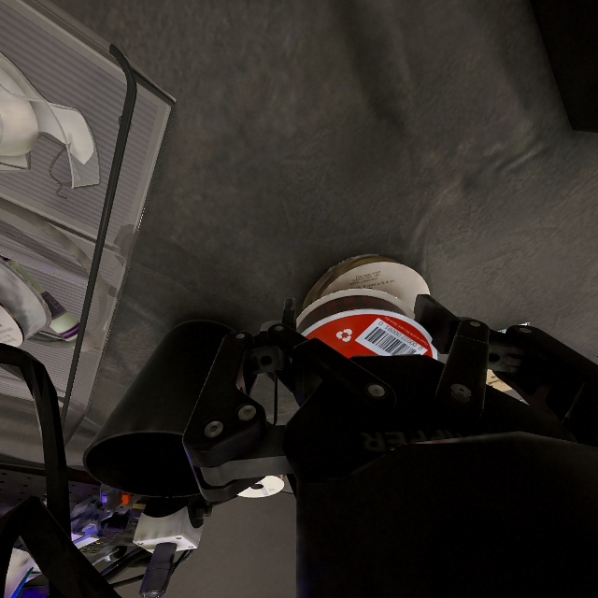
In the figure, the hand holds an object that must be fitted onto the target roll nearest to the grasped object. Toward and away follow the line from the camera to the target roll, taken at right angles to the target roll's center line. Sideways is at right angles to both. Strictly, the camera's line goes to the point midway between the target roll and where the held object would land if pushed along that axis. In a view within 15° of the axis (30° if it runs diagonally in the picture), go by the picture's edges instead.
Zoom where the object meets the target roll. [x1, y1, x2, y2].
[240, 220, 450, 430]
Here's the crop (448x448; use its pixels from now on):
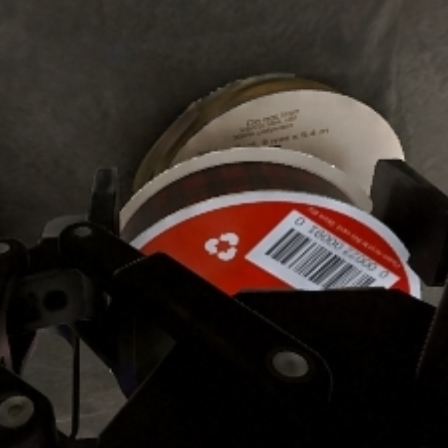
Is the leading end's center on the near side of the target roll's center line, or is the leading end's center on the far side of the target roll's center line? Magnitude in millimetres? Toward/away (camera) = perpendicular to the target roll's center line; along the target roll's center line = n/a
2.5 mm to the far side
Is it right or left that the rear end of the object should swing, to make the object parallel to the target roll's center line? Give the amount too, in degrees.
4° right
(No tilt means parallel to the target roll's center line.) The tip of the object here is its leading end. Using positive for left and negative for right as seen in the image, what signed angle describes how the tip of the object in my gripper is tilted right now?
-4°
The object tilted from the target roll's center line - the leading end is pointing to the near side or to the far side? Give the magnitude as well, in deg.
5° to the far side
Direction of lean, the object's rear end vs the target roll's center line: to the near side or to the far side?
Near side
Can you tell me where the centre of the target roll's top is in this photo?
(242, 217)
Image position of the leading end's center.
(239, 272)
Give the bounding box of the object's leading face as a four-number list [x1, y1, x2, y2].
[99, 146, 385, 368]
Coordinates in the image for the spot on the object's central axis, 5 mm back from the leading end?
(242, 281)
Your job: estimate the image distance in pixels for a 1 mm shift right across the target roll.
2.6
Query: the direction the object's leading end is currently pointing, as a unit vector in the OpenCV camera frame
[0.02, -0.47, 0.88]
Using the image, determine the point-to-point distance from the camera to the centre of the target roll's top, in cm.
19.8 cm
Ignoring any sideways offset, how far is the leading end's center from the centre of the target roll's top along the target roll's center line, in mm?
24.0 mm
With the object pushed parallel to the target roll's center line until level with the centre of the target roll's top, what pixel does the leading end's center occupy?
(223, 230)
